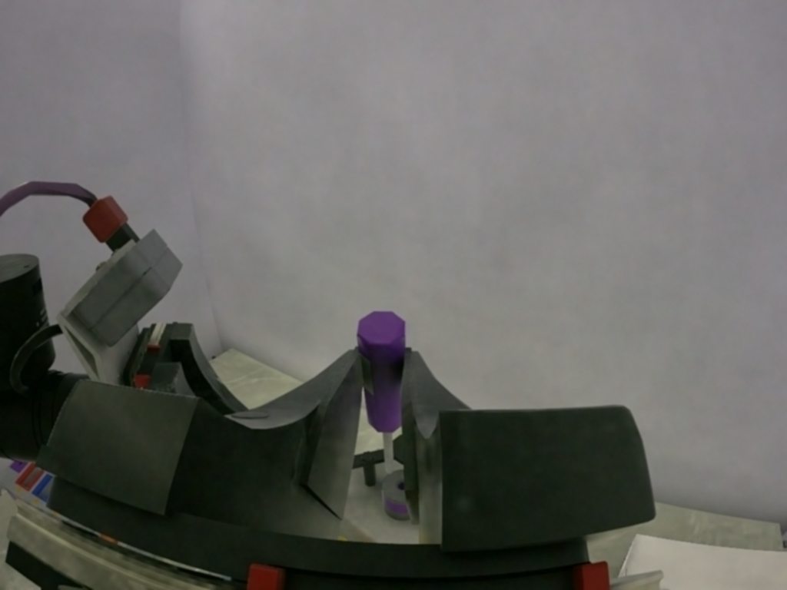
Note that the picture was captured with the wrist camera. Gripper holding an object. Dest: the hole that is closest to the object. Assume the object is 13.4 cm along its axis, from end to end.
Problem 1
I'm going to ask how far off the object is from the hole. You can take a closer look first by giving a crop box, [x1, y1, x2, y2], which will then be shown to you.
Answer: [340, 420, 440, 520]
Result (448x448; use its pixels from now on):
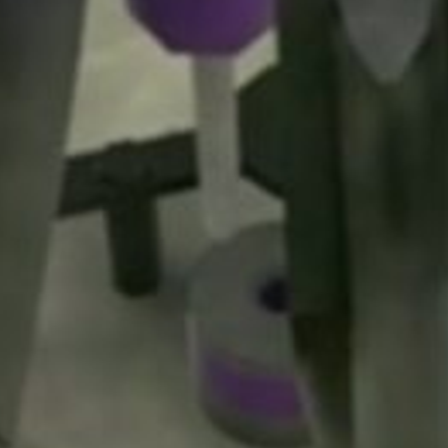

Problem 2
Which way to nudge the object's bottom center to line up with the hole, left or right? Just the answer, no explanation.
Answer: right

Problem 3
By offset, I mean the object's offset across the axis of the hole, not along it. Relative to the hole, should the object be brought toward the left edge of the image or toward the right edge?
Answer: It should be brought toward the right edge.

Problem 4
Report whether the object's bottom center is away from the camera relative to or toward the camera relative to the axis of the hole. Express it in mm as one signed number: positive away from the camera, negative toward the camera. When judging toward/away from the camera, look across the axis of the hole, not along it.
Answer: -0.8

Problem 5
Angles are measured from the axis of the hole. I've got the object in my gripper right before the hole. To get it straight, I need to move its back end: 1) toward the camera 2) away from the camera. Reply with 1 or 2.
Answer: 2

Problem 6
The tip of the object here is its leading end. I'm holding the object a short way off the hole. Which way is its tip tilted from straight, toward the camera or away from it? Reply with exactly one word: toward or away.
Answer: away

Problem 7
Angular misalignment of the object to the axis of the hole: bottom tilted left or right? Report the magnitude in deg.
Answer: 0.2 degrees left
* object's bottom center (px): (222, 232)
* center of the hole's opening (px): (281, 289)
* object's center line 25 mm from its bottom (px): (218, 161)
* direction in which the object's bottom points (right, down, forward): [0.01, 0.75, 0.67]
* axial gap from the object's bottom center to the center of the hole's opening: 15.2 mm
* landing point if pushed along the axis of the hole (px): (225, 295)
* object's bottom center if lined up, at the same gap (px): (280, 226)
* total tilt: 17.7 degrees
